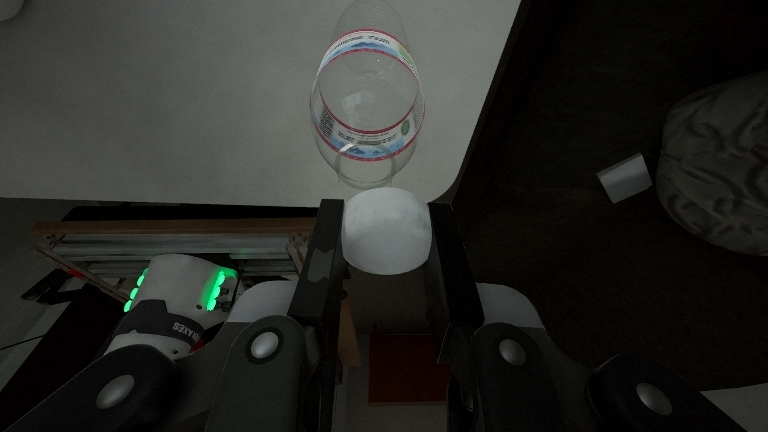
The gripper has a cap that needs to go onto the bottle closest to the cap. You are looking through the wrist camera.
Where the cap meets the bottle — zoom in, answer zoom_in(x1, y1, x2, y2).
zoom_in(240, 20, 490, 270)
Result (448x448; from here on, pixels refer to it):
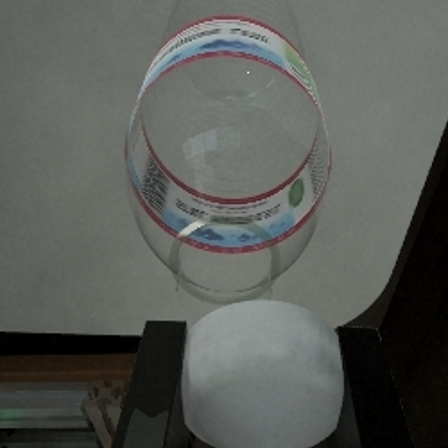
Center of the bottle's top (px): [224, 293]
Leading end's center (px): [262, 360]
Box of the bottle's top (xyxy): [176, 254, 271, 326]
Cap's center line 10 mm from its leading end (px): [261, 405]
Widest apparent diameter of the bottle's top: 95 px
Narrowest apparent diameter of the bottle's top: 70 px
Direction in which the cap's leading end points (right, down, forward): [0.01, -0.72, 0.69]
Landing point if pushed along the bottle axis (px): [258, 254]
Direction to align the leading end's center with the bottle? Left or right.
Left
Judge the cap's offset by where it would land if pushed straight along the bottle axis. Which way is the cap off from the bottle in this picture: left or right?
right
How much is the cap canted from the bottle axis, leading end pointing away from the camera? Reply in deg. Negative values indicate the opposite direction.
+3
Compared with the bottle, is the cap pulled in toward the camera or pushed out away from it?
Pulled in
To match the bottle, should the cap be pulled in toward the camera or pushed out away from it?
Pushed out
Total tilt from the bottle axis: 4°
